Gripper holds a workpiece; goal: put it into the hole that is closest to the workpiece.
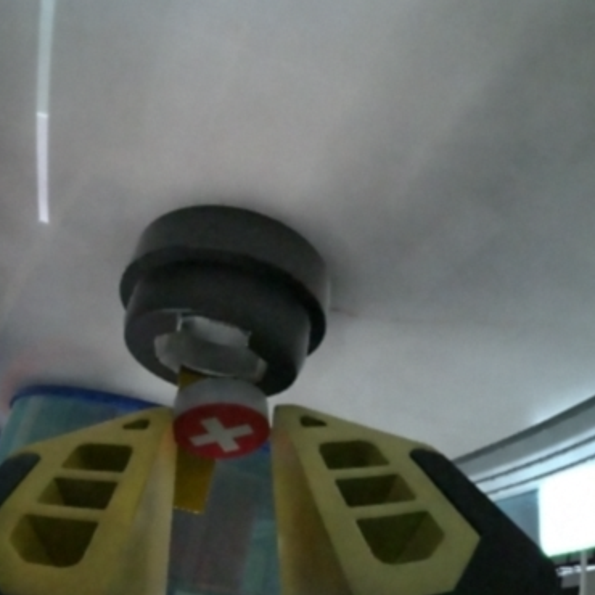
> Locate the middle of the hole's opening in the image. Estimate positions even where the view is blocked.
(208, 358)

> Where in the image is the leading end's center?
(220, 406)

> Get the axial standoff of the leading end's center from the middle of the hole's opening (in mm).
8

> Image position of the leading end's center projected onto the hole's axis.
(200, 390)

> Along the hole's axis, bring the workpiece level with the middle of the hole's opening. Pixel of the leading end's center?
(227, 376)

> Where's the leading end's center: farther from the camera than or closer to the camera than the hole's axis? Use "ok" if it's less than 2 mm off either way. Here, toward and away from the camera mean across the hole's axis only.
farther

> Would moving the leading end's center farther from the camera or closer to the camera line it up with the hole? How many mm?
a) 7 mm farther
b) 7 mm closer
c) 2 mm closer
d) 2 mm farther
b

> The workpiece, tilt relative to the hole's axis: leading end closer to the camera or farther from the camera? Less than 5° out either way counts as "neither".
farther

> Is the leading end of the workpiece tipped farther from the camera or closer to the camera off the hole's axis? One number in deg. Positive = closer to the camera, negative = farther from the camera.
-16

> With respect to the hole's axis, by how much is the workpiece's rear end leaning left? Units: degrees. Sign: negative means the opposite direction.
-11

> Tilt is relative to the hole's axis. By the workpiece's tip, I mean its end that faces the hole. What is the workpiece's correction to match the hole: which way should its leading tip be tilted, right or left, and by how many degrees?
Right, 11 degrees

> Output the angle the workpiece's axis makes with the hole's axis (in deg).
19
